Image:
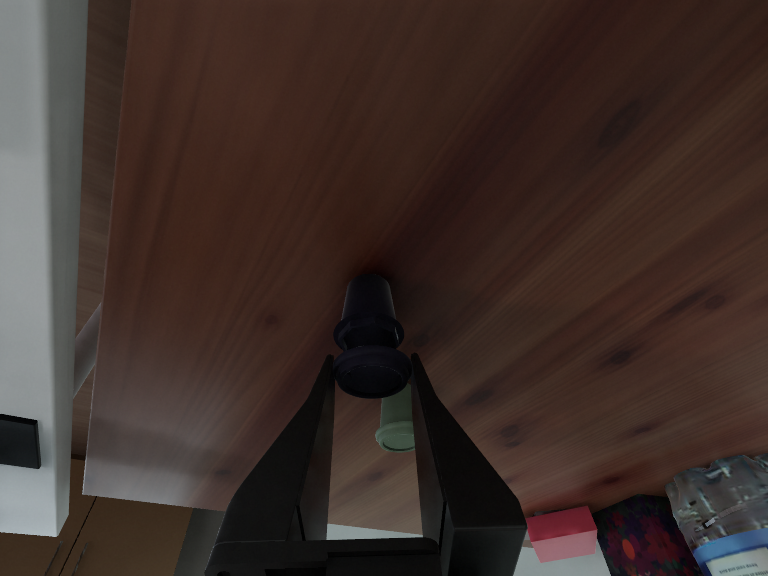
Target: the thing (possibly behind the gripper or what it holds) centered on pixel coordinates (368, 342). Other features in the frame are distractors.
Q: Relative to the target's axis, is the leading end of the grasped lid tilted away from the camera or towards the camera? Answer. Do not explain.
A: towards

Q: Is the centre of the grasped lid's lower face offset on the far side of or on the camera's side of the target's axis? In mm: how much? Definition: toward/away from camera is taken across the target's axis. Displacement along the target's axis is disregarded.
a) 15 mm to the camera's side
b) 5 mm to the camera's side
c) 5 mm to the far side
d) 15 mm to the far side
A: b

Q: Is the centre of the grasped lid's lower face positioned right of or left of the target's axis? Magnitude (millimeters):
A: 2 mm right

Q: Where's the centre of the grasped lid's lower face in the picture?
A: [372, 368]

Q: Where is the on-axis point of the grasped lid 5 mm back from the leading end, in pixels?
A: [372, 377]

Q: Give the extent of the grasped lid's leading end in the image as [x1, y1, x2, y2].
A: [332, 344, 412, 387]

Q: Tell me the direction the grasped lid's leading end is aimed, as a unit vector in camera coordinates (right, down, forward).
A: [-0.02, -0.73, 0.69]

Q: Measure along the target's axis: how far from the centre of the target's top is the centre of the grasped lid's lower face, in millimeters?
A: 18 mm

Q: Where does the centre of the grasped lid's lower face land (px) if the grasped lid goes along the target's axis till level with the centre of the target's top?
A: [372, 336]

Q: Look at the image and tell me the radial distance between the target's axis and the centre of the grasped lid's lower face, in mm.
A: 5
